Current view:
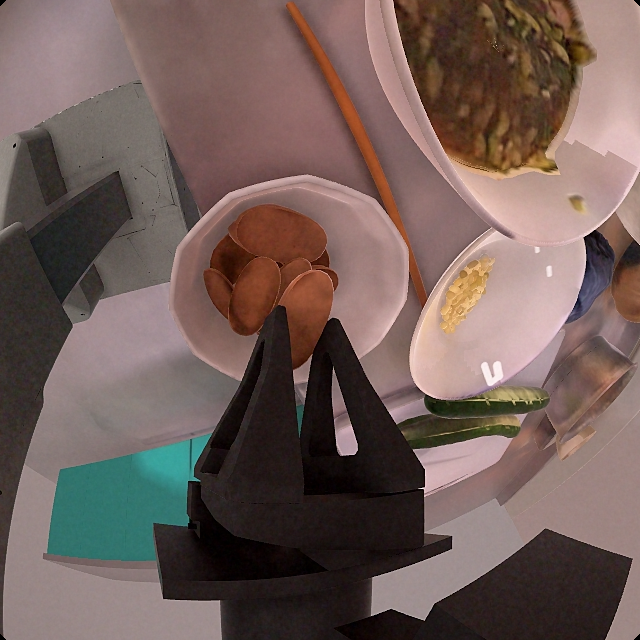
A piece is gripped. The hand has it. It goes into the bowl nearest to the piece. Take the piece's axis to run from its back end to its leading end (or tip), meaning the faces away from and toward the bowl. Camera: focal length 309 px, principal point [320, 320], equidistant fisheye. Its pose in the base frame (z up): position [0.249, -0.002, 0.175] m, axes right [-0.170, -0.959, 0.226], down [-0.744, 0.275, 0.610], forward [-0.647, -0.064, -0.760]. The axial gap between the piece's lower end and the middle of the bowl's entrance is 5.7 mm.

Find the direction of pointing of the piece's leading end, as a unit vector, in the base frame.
[-0.17, 0.12, -0.98]
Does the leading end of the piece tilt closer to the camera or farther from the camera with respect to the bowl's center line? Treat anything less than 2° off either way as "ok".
Farther
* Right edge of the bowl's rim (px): [407, 273]
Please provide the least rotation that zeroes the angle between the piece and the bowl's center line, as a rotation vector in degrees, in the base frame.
[-7, -10, 0]
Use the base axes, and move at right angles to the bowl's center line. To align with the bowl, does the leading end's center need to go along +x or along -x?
+x
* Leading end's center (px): [297, 323]
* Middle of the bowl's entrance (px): [295, 303]
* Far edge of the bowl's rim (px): [316, 378]
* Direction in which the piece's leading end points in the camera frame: [-0.31, -0.43, 0.85]
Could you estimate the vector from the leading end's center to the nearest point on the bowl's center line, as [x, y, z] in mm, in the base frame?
[6.7, -1.8, 0.0]
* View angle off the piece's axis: 30.3°
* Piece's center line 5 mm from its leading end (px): [299, 328]
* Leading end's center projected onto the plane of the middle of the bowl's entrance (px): [295, 315]
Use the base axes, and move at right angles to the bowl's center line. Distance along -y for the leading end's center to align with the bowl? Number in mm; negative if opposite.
2
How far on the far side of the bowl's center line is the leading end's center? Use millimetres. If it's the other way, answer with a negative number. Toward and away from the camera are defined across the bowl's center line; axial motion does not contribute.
7
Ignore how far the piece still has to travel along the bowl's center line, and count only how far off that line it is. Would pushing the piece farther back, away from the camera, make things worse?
Yes
